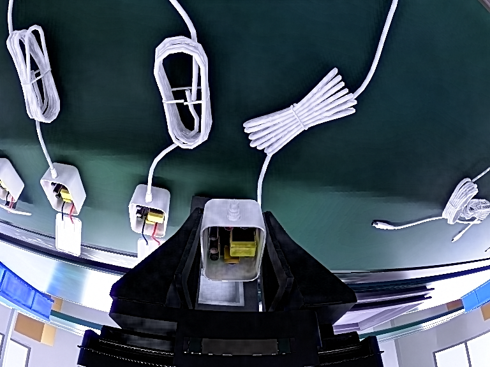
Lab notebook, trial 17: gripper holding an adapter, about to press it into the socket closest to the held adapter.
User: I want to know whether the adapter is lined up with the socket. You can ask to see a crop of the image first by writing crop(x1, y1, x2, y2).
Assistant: crop(140, 160, 330, 350)
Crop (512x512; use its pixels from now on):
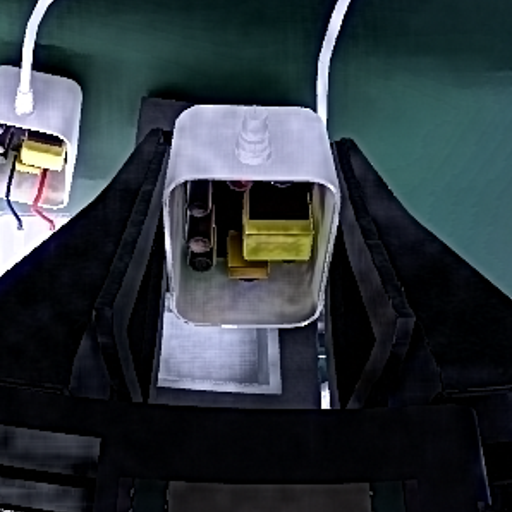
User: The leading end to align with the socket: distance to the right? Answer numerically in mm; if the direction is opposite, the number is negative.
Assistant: -4.2
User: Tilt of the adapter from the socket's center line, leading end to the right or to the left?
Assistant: right
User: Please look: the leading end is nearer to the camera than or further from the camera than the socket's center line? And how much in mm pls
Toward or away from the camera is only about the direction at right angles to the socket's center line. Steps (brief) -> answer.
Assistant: Leading end at [244, 288], socket at [206, 338]
Gap along the axis ≈ 25.9 mm
Pushed straight in, it lands at [228, 324]
Its miss has a component of 21.1 px further from the camera
Scale that way ≈ 3.27 px/mm
Offset = 21.1 / 3.27 = 6.5 mm
Answer: further, 6.5 mm
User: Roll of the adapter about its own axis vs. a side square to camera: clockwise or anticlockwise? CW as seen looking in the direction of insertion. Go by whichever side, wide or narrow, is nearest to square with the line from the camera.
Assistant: anticlockwise
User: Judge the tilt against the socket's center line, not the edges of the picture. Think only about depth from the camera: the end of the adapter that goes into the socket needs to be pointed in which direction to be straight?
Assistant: Away from the camera
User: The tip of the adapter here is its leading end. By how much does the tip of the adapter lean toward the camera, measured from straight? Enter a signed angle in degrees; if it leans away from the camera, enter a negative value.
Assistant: 11°
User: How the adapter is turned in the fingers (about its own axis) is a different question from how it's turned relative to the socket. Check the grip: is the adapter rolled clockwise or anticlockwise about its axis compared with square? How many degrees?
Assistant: anticlockwise, 1 degree
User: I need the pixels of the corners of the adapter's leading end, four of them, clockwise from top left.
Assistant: [189, 250], [299, 252], [306, 327], [184, 326]
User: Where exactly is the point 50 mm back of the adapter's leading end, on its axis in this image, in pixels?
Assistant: [253, 130]
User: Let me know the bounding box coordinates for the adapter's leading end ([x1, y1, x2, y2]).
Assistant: [184, 250, 306, 327]
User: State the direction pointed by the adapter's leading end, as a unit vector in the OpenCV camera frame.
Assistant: [-0.07, 0.84, 0.53]
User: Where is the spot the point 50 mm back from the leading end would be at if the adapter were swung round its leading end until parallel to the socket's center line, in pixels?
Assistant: [292, 179]
